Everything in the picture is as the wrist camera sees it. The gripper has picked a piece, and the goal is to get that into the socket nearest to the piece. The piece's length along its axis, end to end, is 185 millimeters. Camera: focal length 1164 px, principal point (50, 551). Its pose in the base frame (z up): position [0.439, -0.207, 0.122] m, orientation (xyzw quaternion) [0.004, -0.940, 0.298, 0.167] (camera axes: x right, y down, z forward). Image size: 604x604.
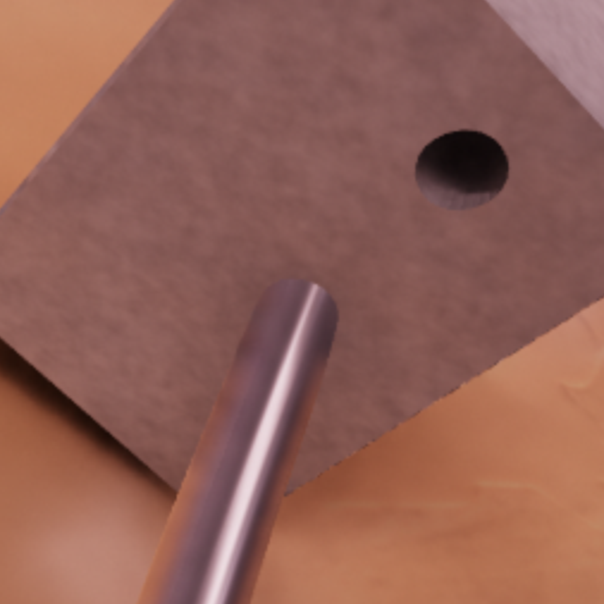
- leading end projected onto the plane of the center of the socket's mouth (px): (355, 179)
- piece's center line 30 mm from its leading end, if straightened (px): (205, 521)
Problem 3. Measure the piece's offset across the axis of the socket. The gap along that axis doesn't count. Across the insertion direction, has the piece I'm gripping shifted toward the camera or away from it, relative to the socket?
It has shifted away from the camera.
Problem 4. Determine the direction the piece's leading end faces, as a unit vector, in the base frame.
[-0.41, -0.91, 0.06]
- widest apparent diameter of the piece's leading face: 84 px
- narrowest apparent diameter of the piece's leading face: 66 px
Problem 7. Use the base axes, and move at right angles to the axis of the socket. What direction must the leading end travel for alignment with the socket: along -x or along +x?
-x
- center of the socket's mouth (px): (461, 171)
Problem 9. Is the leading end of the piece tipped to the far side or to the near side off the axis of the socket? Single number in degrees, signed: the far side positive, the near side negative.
-4
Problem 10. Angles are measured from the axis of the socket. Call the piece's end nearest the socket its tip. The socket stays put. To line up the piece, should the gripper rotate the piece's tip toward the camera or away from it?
Rotate the tip 4° away from the camera.
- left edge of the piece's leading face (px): (256, 301)
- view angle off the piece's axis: 39°
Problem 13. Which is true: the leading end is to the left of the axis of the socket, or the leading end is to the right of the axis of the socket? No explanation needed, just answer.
left
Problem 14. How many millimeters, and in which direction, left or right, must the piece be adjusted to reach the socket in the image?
10.0 mm, right
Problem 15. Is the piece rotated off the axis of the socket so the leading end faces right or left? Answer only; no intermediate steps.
left
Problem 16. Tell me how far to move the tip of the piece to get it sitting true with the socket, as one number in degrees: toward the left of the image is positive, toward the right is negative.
-3°
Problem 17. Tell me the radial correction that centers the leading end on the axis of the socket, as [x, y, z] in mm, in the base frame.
[-7.7, 4.2, 6.5]
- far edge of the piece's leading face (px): (286, 344)
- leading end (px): (297, 312)
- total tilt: 5°
